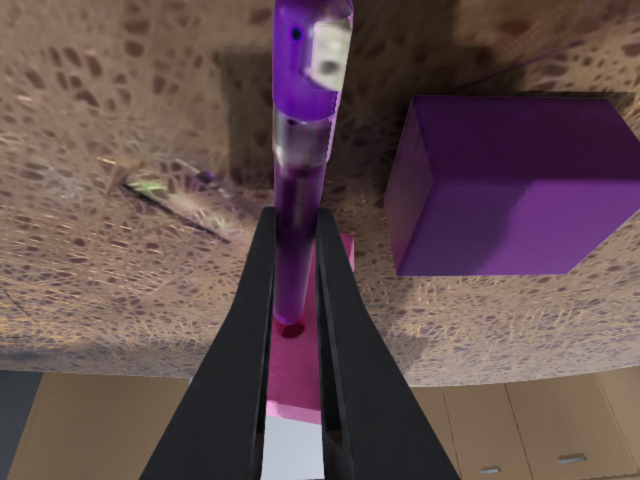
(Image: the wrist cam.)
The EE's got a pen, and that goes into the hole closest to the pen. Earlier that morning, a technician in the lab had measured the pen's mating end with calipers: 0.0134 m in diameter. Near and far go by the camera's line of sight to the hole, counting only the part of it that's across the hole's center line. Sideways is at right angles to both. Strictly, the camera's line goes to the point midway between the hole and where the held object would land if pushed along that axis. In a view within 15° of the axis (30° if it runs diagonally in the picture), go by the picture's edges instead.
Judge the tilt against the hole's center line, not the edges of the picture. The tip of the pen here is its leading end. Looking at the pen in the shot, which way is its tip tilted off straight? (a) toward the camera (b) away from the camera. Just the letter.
b
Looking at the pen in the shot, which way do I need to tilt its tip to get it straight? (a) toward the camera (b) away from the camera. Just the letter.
a
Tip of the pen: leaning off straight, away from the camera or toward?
Away
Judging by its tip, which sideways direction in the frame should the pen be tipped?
Right
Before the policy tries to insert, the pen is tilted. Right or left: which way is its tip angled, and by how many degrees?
Left, 9 degrees
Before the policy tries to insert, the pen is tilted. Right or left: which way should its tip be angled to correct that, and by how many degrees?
Right, 9 degrees
